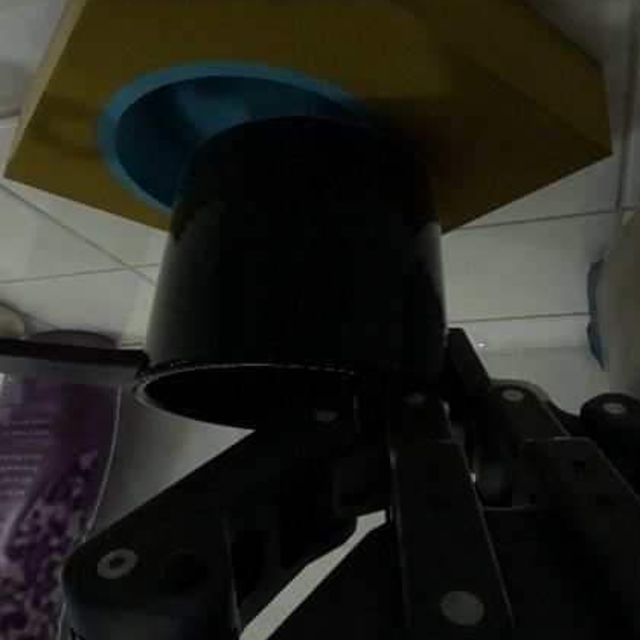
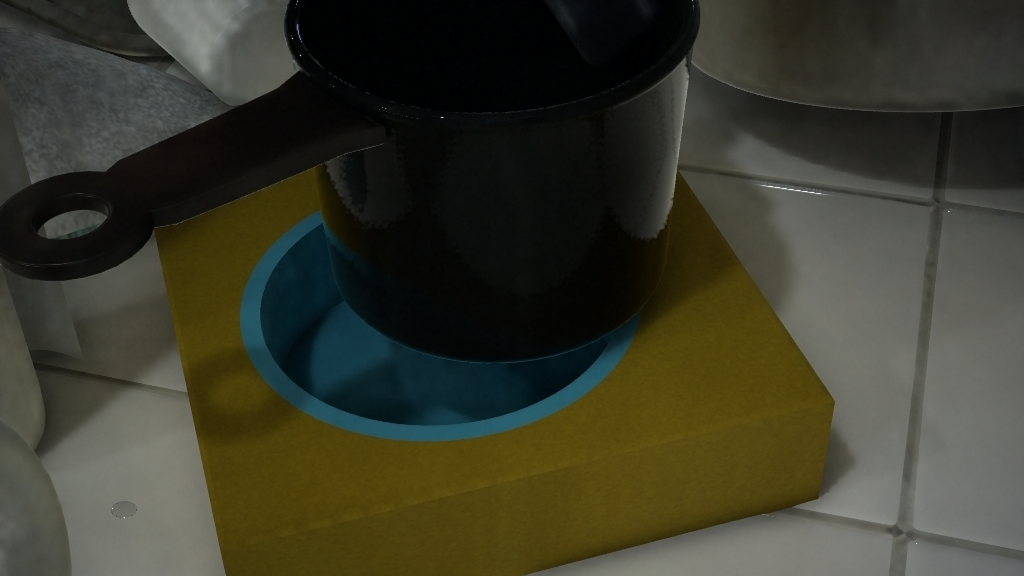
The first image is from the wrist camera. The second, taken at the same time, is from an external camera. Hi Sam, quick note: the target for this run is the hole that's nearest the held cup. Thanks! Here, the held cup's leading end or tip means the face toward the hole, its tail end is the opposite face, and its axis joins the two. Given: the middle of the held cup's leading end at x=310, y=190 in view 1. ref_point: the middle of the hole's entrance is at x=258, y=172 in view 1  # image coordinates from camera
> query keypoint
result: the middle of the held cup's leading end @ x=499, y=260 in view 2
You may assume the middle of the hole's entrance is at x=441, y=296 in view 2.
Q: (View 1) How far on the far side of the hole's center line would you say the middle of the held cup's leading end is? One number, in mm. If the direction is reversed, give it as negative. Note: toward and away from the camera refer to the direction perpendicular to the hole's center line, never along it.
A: 2.7

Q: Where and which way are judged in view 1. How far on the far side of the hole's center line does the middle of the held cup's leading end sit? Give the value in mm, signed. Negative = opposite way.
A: 2.7

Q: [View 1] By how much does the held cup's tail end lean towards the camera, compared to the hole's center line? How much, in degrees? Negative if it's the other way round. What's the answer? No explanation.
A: 1

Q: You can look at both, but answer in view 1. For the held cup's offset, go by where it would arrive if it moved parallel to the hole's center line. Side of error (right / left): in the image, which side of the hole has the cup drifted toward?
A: Right
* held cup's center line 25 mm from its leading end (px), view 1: x=305, y=271
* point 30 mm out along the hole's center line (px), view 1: x=247, y=272
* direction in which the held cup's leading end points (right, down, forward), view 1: [0.04, -0.93, 0.36]
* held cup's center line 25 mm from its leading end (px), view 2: x=495, y=164
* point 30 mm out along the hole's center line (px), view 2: x=433, y=181
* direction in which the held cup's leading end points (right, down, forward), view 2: [0.02, 0.77, 0.64]
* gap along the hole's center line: 2.3 mm
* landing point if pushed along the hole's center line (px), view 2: x=499, y=268
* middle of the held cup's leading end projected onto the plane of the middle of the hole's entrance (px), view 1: x=311, y=183
